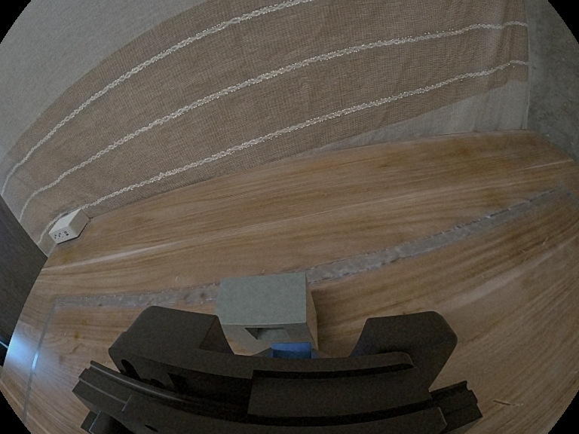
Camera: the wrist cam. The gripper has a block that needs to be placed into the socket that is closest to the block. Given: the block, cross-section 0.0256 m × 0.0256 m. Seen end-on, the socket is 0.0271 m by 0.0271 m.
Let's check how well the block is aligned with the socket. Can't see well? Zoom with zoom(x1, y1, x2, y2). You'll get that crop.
zoom(210, 240, 390, 420)
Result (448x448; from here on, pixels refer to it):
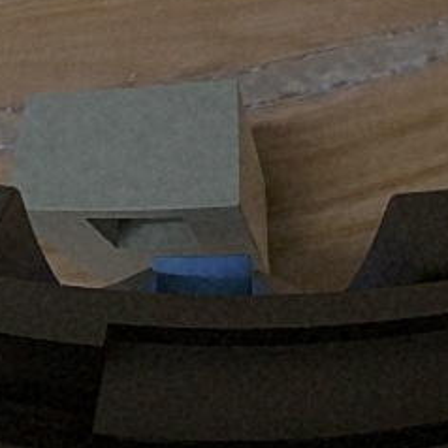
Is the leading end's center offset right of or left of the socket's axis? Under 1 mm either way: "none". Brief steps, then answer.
Leading end at x=208, y=266, socket at x=146, y=234
Gap along the axis ≈ 9.3 mm
Pushed straight in, it lands at x=209, y=236
Its miss has a component of 63.2 px right
Scale that way ≈ 3.53 px/mm
Offset = 63.2 / 3.53 = 17.9 mm
=> Right
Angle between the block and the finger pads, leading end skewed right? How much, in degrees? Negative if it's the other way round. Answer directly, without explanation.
0
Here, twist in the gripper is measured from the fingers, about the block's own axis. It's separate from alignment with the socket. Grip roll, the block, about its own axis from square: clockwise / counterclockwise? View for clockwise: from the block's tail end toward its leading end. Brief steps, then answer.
Across its leading end, its midline runs from x=163, y=266 to x=255, y=264
Square in the fingers, that would run from x=162, y=265 to x=255, y=266
So it's rolled about 10° counterclockwise
=> Counterclockwise
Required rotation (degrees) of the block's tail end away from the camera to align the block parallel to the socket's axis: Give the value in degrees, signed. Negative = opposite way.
-2
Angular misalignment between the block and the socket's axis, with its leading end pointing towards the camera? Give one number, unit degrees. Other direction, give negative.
2
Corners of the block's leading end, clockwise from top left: x=152, y=255, x=250, y=253, x=259, y=274, x=173, y=276
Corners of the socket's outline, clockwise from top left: x=84, y=218, x=182, y=216, x=202, y=246, x=116, y=248
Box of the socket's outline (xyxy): [84, 216, 202, 248]
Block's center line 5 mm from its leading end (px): x=208, y=283
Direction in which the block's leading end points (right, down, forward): [0.03, -0.70, 0.72]
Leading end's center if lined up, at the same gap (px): x=144, y=264
